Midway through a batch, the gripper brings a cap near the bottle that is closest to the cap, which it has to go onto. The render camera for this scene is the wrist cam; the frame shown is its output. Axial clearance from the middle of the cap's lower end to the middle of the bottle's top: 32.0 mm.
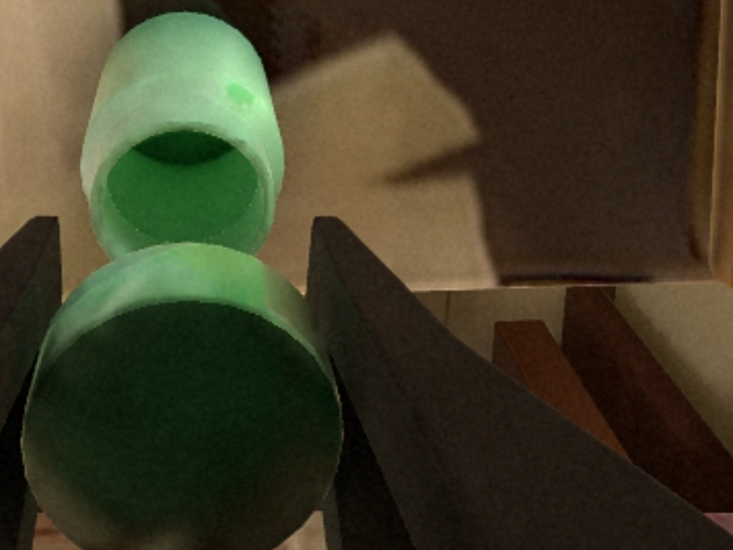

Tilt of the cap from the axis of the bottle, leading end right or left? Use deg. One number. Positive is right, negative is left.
0
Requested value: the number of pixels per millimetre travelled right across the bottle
7.5
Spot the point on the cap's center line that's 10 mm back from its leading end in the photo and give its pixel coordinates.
(184, 438)
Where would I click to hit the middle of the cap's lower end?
(184, 371)
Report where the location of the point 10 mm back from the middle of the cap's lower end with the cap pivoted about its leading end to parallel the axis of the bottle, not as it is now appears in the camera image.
(184, 439)
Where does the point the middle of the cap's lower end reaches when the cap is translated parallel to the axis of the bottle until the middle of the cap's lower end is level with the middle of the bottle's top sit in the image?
(184, 223)
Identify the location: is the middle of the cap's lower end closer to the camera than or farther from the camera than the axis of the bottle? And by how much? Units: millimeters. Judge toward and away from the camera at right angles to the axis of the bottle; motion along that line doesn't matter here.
2.1 mm farther
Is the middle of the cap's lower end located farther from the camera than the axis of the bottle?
Yes
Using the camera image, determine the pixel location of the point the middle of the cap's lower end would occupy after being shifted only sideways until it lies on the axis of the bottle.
(182, 353)
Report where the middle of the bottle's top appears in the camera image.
(183, 208)
